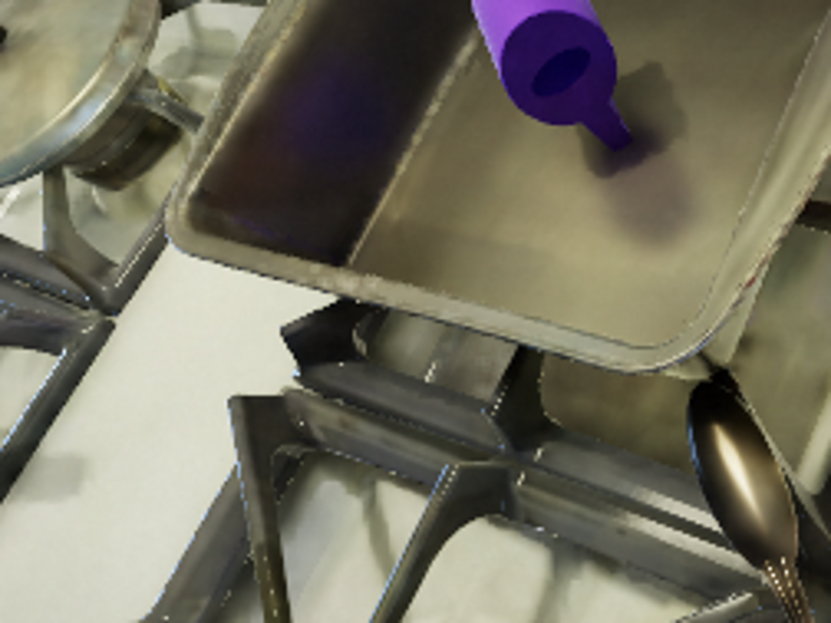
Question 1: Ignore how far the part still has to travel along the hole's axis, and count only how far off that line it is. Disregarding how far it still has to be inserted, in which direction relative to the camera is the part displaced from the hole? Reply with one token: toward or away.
away

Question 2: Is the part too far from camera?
Yes

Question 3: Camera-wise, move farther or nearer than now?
Nearer

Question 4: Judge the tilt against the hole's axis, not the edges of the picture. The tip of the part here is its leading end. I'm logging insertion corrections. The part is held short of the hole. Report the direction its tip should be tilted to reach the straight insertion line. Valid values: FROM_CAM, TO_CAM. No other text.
FROM_CAM

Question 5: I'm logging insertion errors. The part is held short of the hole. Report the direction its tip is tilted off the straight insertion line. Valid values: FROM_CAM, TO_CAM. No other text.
TO_CAM
